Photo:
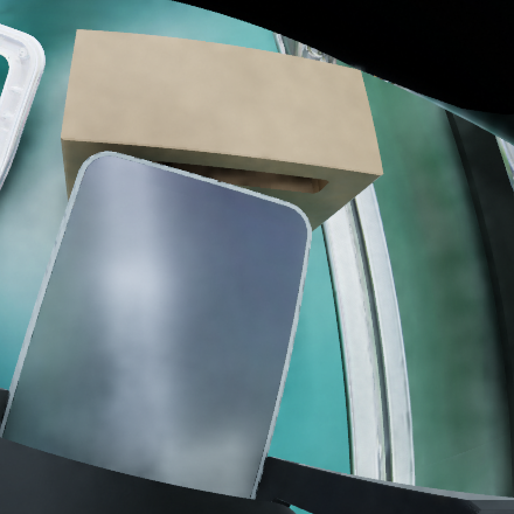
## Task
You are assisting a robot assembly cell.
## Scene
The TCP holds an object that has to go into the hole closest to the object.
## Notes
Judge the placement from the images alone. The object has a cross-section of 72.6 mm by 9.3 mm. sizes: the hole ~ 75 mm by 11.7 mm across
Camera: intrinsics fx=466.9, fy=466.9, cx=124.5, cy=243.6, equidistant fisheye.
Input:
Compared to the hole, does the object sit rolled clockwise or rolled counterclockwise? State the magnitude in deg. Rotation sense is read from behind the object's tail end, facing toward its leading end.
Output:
0 degrees
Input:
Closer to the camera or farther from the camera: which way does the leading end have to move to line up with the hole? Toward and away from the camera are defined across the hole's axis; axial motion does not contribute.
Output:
Farther
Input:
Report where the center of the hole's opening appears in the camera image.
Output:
(224, 175)
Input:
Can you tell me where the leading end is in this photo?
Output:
(202, 181)
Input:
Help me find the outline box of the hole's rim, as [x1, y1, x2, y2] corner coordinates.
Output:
[112, 157, 330, 194]
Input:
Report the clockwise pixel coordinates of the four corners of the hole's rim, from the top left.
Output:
(113, 157), (330, 180), (316, 194), (112, 173)
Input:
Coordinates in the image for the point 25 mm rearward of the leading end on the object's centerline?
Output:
(184, 258)
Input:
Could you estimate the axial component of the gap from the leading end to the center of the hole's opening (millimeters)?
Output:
8.3
